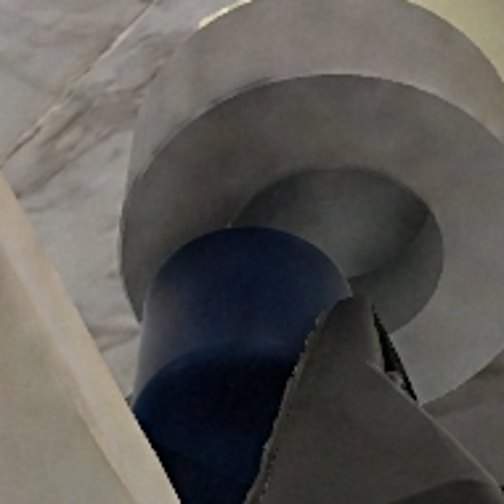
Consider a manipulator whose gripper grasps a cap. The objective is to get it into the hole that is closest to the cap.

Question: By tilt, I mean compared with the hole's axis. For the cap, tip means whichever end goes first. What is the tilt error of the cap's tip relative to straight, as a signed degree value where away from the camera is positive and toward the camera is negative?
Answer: +2°
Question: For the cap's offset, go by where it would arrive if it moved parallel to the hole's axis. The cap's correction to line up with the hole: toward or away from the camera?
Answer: Toward
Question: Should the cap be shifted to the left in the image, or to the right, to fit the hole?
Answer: It should be shifted to the right.
